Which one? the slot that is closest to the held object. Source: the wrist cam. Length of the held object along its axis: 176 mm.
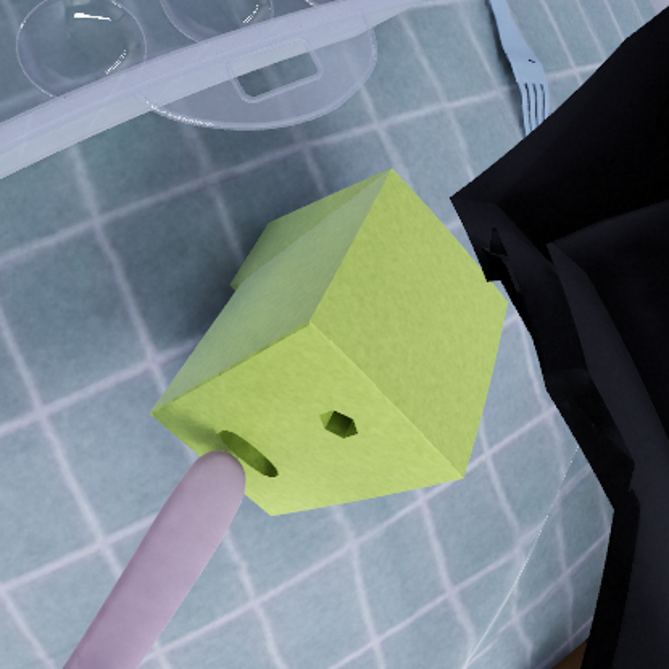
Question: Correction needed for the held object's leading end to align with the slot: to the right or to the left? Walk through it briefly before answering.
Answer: Leading end at (232, 456), slot at (248, 454)
Gap along the axis ≈ 2.6 mm
Pushed straight in, it lands at (237, 448)
Its miss has a component of 12.7 px to the left
Scale that way ≈ 4.05 px/mm
Offset = 12.7 / 4.05 = 3.1 mm
Answer: Right

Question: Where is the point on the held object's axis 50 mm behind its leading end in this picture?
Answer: (120, 631)

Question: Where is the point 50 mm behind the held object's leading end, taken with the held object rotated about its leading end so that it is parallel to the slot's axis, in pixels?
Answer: (123, 632)

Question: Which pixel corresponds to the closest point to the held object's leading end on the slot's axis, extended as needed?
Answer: (244, 462)
